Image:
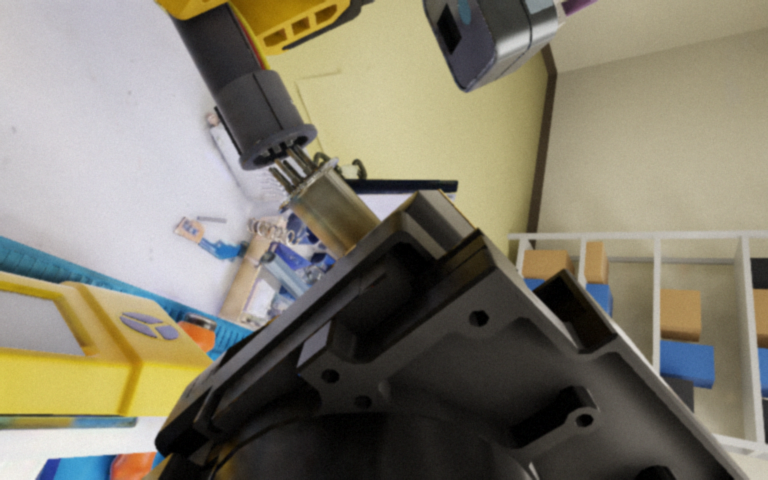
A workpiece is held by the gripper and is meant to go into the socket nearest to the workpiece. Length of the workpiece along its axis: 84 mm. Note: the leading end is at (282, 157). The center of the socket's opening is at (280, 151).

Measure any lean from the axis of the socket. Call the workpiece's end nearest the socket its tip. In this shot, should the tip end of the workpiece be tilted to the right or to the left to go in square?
It should be tilted to the right.
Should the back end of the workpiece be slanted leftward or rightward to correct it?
It should be slanted leftward.
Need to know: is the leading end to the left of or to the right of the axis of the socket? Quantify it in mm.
0 mm
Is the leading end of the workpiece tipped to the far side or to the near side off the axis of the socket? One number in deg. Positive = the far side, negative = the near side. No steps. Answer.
-1
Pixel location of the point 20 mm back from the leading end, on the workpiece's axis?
(321, 199)
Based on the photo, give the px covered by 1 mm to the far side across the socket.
0.6
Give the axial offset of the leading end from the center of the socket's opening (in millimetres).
3
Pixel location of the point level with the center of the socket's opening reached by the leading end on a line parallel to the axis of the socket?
(278, 150)
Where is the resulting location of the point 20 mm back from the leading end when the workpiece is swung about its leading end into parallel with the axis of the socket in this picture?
(309, 208)
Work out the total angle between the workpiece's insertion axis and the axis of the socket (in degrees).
16
